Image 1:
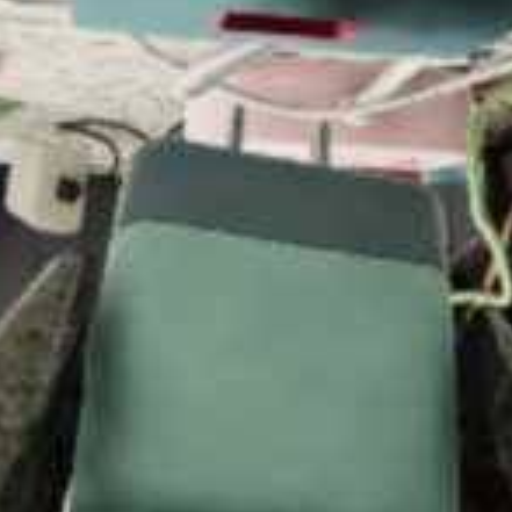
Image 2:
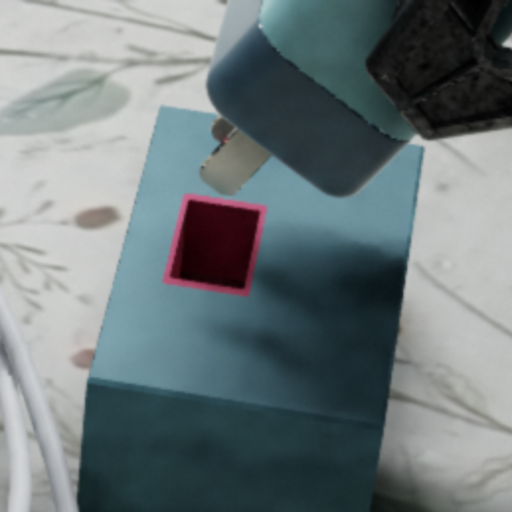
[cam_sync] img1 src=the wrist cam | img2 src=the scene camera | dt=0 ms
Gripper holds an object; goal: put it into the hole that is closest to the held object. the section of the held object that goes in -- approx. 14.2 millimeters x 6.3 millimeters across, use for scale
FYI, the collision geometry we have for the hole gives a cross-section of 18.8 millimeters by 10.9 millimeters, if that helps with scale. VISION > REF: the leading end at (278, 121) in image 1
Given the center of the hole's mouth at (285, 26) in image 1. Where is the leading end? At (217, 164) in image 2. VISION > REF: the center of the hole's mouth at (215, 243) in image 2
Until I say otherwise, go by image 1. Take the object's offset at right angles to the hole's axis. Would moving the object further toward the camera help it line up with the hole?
Yes
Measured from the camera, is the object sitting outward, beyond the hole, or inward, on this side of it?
Outward
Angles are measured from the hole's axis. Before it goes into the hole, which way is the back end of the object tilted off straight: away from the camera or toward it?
The back end is tilted 32° toward the camera.
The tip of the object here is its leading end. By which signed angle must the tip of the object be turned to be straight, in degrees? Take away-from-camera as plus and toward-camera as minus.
-32°
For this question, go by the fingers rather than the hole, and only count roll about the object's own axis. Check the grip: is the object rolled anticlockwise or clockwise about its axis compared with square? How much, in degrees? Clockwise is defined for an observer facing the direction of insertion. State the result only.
Clockwise, 3°
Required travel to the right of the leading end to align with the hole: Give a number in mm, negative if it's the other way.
+0.4
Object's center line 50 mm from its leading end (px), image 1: (260, 450)
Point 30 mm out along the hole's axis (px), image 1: (276, 228)
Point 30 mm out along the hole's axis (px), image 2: (235, 77)
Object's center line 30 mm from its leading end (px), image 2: (349, 22)
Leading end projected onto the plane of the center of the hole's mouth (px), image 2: (208, 241)
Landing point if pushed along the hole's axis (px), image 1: (282, 27)
